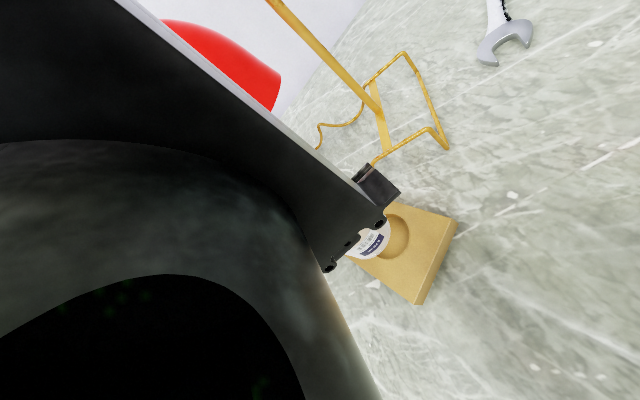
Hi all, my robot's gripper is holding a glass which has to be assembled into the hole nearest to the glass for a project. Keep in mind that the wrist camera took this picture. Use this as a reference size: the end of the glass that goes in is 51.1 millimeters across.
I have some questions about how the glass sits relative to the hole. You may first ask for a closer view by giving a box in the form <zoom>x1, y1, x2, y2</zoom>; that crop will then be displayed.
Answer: <zoom>310, 210, 460, 360</zoom>
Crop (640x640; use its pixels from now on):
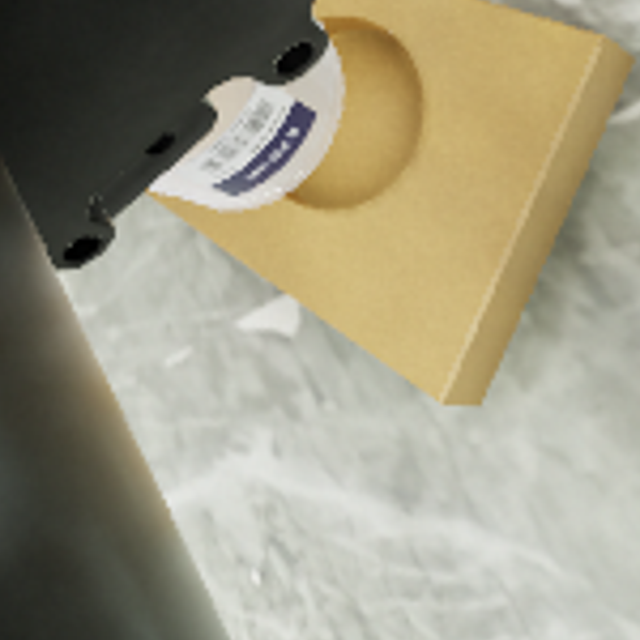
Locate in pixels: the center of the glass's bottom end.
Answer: (245, 105)
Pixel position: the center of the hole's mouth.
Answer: (328, 110)
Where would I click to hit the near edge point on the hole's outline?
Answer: (417, 144)
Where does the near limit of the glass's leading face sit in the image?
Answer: (334, 141)
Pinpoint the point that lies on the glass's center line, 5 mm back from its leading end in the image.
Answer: (233, 97)
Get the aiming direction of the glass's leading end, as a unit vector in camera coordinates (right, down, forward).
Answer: [0.68, 0.45, 0.58]
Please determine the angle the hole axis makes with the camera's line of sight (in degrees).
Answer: 33
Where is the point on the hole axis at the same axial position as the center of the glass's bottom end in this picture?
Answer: (219, 65)
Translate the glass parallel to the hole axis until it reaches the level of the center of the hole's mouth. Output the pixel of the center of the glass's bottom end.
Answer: (355, 146)
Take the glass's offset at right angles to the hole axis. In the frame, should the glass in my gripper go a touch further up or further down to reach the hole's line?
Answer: up
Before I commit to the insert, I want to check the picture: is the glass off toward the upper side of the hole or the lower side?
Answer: It's off toward the lower side in the picture.
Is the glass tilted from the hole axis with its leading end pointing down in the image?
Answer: Yes
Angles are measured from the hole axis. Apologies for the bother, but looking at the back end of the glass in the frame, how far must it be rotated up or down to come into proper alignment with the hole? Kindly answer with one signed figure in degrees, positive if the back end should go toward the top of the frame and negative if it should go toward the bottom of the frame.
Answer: -8°
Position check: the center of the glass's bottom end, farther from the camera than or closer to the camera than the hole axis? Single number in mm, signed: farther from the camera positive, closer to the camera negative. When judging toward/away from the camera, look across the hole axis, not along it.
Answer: -11.3
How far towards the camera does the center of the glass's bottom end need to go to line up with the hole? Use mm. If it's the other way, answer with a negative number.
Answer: -11.3
